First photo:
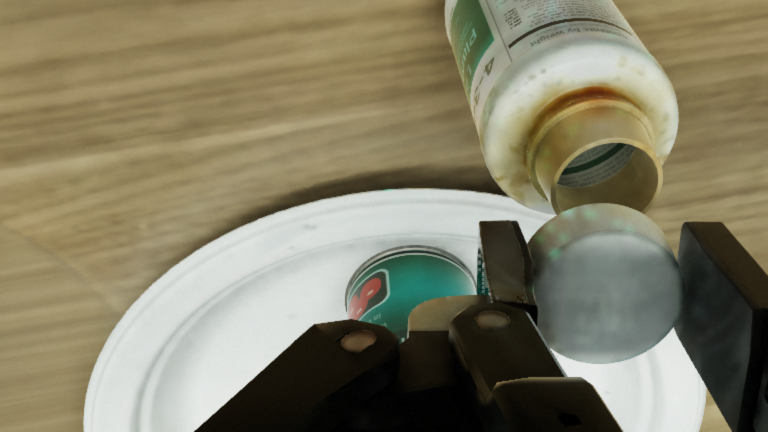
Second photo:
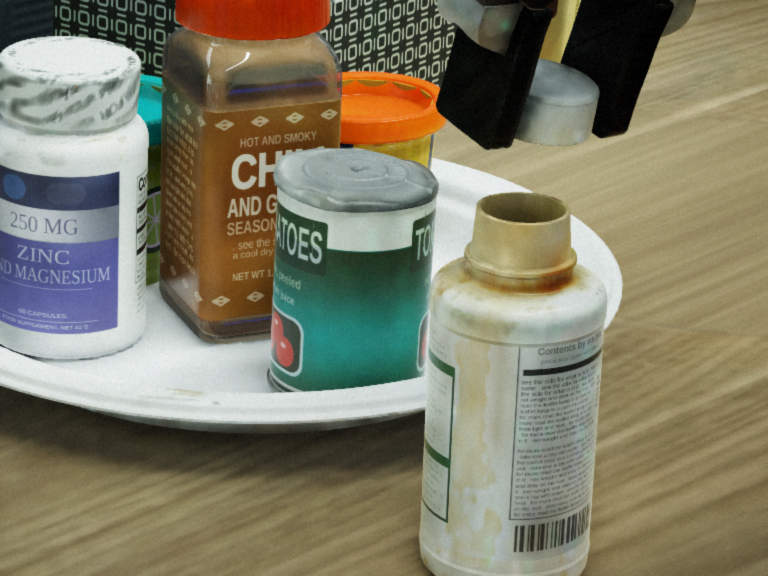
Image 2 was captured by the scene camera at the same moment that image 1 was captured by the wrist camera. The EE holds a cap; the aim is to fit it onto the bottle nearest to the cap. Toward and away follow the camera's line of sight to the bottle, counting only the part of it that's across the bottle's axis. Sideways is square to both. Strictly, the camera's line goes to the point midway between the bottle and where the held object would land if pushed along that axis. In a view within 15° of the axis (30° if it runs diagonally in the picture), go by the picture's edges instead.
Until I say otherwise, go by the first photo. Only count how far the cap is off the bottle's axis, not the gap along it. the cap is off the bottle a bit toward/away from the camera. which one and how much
away, 2.5 mm

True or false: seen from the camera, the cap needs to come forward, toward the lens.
True

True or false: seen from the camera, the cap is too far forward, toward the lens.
False

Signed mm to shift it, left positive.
-8.4 mm

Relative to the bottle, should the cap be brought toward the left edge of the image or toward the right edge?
It should be brought toward the right edge.

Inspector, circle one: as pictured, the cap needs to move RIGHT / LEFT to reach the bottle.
Right

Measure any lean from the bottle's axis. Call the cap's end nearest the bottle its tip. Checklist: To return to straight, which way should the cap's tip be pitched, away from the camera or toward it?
The tip should be pitched 10° toward the camera.

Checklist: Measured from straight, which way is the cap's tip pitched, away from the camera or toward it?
The tip is pitched 10° away from the camera.

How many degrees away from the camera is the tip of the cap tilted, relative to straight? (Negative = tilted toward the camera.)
10°
